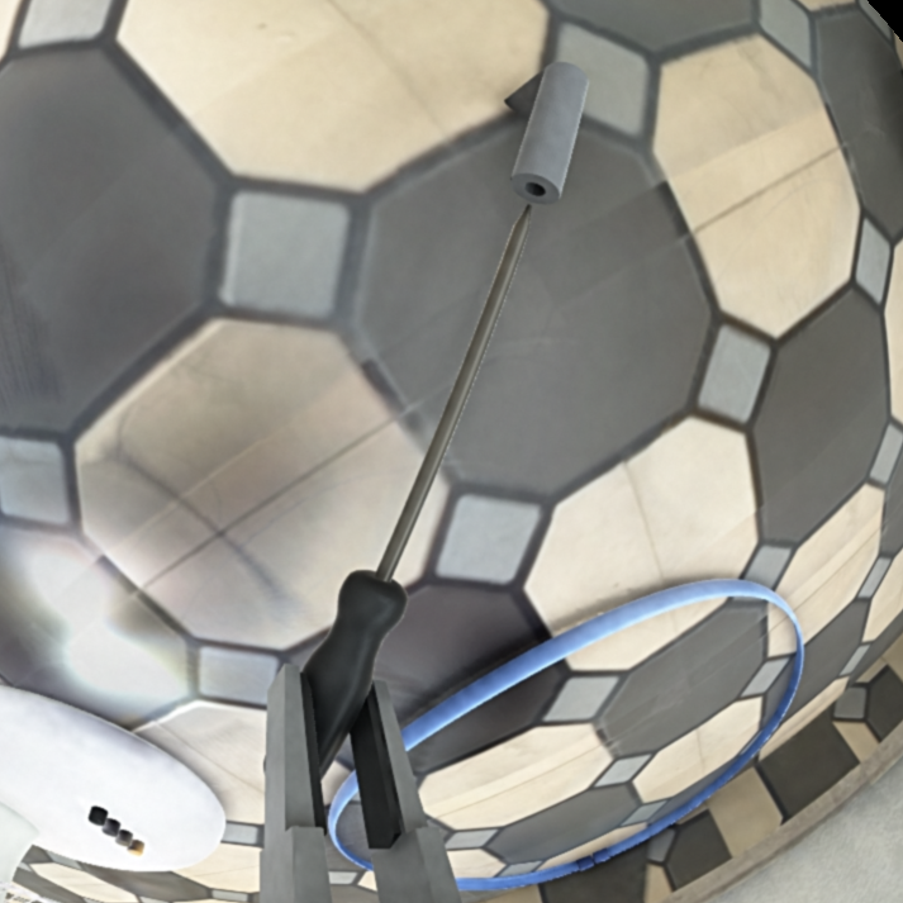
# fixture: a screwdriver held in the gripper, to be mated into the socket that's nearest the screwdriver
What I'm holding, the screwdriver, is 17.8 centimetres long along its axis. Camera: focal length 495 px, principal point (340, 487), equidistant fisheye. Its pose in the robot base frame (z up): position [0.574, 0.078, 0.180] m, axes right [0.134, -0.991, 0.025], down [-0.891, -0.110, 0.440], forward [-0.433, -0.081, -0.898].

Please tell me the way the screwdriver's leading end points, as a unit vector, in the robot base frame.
[0.92, -0.26, -0.29]
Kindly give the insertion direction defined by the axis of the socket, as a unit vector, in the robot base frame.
[0.92, -0.24, -0.32]
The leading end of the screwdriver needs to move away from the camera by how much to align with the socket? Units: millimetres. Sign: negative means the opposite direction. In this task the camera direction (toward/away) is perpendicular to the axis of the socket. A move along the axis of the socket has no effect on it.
-5
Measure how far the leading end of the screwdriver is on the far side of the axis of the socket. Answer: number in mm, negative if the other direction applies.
+5
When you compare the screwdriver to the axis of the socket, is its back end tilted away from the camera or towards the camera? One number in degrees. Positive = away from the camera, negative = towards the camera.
+2
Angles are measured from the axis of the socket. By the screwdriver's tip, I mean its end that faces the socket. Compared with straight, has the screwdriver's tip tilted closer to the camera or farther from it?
Closer to the camera.
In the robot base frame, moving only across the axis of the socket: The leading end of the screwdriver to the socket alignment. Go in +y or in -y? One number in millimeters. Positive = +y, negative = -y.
+1
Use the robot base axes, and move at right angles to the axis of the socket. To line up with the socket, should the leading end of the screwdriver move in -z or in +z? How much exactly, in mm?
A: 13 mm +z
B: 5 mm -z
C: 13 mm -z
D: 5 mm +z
D
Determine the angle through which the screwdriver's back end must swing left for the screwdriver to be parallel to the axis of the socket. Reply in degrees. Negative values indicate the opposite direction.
-1
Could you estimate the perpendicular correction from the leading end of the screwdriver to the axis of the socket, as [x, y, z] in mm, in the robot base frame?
[1.9, 1.3, 4.6]
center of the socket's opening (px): (534, 189)
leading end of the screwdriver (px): (529, 205)
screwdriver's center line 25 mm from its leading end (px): (502, 283)
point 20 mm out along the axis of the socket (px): (515, 250)
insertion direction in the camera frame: [0.35, -0.93, -0.09]
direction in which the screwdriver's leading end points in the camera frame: [0.37, -0.92, -0.12]
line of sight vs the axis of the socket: 55°
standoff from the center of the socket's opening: 2 mm
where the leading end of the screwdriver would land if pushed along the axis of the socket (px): (531, 199)
